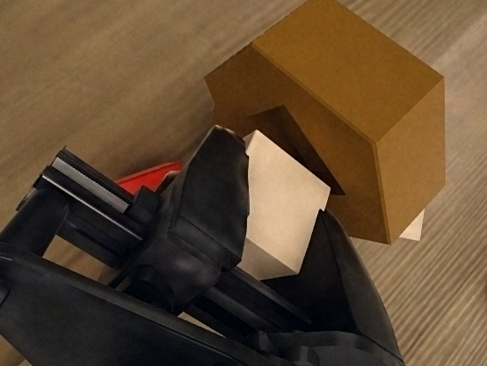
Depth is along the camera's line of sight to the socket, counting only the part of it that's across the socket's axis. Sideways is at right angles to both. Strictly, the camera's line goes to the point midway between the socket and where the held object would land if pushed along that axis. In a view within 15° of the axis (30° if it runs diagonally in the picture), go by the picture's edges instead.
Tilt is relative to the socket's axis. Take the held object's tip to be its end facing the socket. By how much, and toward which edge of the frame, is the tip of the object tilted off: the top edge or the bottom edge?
21° toward the top edge

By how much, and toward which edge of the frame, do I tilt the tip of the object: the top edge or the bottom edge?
21° toward the bottom edge

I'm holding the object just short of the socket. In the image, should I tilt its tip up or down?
Down

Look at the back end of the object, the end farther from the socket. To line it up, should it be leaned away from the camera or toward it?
Away

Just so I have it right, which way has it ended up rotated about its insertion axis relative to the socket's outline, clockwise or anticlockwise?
Anticlockwise
